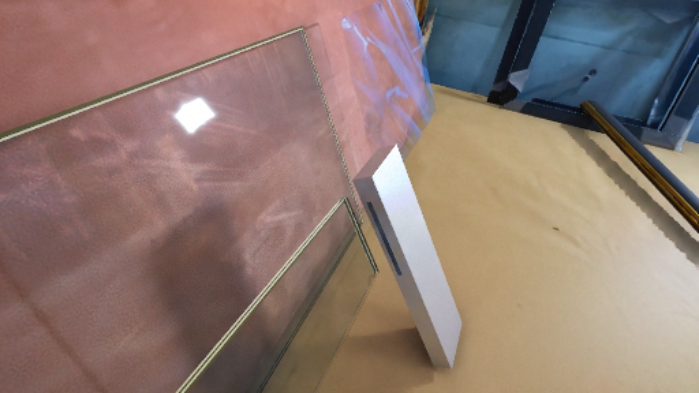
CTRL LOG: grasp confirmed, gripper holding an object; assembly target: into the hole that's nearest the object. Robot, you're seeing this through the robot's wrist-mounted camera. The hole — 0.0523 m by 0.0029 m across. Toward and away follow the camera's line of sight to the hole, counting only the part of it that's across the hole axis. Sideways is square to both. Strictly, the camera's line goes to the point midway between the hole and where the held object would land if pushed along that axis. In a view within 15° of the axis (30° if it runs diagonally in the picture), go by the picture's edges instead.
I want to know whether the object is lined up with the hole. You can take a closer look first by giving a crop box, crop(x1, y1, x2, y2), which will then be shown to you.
crop(180, 53, 520, 393)
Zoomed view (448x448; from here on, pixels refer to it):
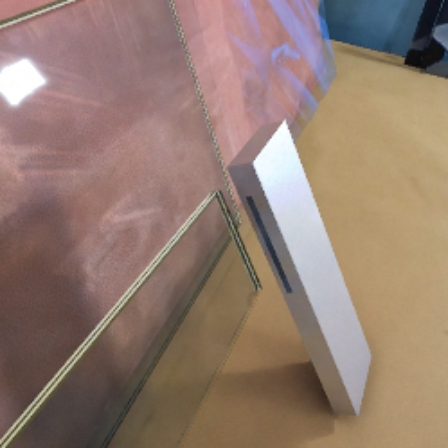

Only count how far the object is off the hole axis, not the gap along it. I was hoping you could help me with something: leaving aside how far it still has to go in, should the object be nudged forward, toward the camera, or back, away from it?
back

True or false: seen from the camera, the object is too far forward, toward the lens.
True

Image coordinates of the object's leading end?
(240, 239)

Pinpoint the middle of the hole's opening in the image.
(270, 247)

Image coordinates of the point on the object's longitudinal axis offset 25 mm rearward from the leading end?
(215, 279)

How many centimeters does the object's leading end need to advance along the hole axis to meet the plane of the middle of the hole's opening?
0.82 cm

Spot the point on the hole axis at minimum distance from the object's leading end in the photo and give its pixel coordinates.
(263, 259)

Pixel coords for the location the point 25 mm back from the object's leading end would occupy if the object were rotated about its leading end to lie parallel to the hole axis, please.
(215, 280)

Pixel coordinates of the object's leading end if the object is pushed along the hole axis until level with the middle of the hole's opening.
(248, 228)
